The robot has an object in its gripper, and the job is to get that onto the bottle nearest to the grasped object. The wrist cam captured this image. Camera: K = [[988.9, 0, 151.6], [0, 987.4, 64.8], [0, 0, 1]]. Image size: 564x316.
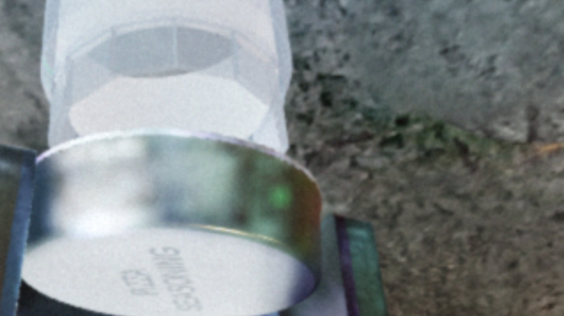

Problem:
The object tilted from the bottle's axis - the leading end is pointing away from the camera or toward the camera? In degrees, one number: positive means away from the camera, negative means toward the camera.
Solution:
-13
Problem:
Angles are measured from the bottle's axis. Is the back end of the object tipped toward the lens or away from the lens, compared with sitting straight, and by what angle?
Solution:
Away from the lens, 13°
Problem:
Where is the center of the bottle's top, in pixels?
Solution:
[169, 144]
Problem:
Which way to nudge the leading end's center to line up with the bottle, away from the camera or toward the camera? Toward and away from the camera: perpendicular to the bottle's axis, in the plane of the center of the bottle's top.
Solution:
away
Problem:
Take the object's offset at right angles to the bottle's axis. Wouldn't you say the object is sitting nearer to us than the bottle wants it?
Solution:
Yes
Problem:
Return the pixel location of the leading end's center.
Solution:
[171, 191]
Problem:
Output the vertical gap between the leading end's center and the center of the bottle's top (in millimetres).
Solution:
10.9 mm
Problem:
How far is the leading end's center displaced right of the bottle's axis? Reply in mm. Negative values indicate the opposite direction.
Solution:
+0.1
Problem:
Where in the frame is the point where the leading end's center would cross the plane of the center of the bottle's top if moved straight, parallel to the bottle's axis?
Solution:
[169, 136]
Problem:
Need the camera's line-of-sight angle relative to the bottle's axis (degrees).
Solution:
52°
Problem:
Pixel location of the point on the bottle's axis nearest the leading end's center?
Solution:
[171, 200]
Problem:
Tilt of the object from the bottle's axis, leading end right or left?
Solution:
right
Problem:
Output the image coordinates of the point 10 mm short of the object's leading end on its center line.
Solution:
[168, 255]
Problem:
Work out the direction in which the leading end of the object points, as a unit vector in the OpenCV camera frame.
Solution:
[0.06, -0.87, 0.50]
